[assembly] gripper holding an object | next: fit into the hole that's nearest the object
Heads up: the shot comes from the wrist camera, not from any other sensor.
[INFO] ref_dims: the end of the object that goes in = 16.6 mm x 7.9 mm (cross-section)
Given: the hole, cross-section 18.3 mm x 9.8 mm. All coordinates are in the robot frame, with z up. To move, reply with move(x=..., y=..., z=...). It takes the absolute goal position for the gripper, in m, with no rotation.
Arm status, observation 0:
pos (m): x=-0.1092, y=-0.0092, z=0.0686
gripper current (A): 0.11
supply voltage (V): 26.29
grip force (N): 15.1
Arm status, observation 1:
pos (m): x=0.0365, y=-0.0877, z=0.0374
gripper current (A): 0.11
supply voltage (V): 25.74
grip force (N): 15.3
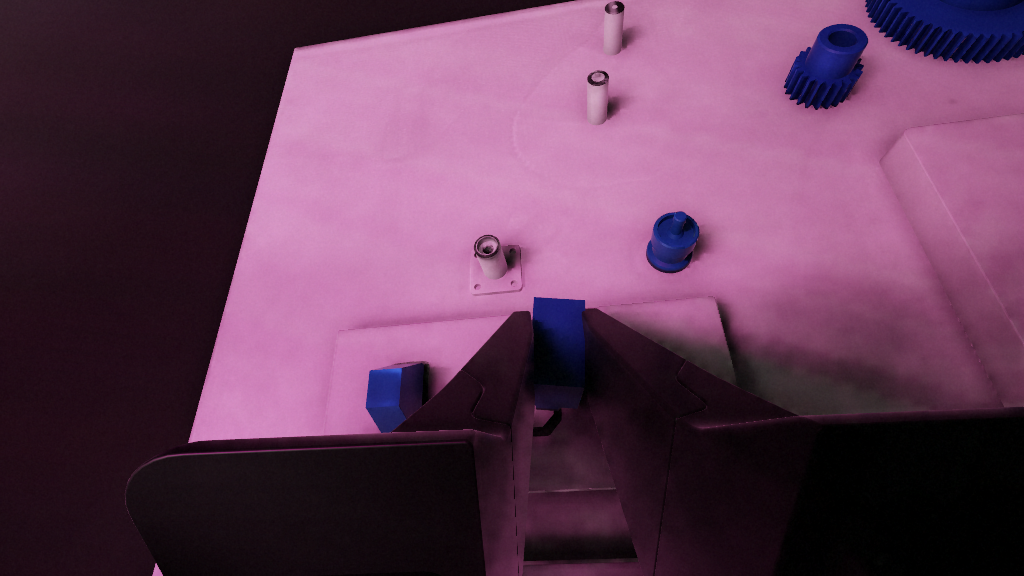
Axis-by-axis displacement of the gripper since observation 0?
x=0.1457, y=-0.0785, z=-0.0312
